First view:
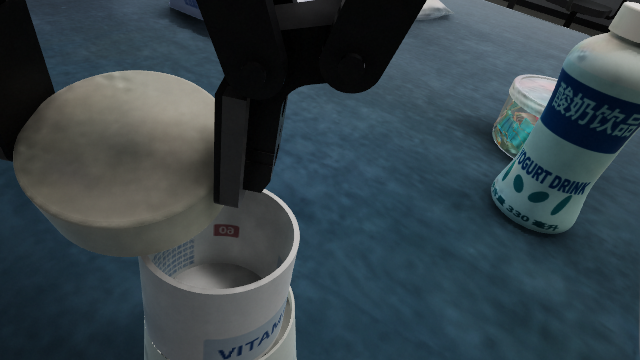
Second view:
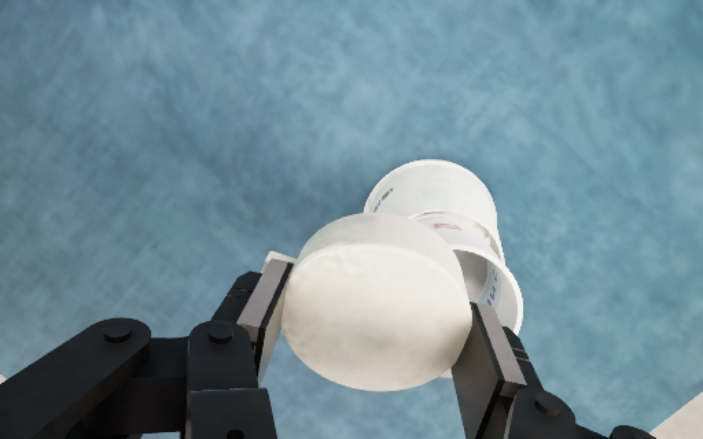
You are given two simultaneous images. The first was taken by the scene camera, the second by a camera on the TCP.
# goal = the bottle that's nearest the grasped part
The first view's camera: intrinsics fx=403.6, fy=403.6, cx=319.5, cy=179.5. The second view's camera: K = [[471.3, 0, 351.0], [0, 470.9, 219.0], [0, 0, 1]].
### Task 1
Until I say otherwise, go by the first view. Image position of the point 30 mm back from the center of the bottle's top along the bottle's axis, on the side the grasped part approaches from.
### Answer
(226, 147)

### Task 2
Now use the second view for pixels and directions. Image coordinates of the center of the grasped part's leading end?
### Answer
(377, 285)

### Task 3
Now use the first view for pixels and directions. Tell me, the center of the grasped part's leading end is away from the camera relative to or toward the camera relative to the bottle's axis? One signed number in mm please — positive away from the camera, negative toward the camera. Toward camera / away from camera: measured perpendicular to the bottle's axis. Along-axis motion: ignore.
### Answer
16.1

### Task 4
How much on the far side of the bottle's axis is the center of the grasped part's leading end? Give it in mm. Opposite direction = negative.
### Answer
16.1

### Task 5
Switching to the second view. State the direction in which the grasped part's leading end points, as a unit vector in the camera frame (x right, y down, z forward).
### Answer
[0.10, -0.50, 0.86]

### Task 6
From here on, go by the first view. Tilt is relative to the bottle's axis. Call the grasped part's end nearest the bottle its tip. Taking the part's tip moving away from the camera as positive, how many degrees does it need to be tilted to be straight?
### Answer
-16°

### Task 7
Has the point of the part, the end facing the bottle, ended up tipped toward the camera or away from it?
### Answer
Away from it

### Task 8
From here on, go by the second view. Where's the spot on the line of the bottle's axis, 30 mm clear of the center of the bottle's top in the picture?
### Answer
(466, 359)

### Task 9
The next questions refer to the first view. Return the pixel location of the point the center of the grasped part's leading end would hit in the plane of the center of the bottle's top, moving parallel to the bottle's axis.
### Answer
(145, 196)

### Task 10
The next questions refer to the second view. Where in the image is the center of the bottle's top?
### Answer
(449, 313)

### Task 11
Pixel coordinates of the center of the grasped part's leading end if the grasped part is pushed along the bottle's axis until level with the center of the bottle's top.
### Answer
(377, 276)

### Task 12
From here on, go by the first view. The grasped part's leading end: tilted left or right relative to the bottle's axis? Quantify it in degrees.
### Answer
Right, 5°

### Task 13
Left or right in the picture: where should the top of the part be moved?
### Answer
Right

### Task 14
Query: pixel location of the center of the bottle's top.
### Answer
(221, 227)

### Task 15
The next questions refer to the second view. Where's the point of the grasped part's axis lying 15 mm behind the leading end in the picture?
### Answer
(374, 317)

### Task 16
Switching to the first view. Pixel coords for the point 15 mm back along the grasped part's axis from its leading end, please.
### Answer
(133, 146)

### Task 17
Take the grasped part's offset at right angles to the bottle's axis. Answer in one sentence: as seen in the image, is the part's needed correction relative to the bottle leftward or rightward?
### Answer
Its needed correction is rightward.

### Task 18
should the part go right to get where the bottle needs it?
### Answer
yes

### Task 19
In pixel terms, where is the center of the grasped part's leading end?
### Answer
(143, 177)
